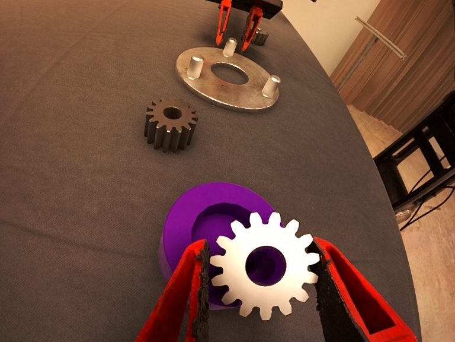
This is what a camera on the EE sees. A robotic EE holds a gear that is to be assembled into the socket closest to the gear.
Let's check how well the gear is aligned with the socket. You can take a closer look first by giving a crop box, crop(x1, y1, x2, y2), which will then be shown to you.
crop(130, 122, 350, 342)
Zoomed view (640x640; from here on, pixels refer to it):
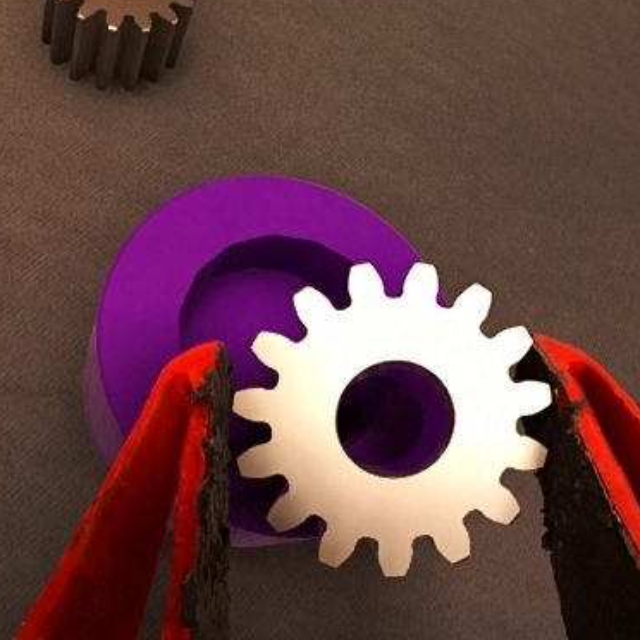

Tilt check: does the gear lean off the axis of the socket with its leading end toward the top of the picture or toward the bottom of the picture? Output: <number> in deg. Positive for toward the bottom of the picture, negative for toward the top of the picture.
-13

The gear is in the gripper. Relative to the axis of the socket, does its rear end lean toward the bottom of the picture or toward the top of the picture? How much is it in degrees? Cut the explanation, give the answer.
13° down

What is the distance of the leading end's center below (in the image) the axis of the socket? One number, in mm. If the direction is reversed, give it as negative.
17

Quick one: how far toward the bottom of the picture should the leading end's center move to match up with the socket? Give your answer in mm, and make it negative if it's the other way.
-17
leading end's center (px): (378, 420)
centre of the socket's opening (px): (295, 340)
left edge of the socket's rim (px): (177, 325)
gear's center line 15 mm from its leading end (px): (387, 419)
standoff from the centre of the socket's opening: 11 mm
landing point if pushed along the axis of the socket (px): (351, 434)
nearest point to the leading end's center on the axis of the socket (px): (316, 320)
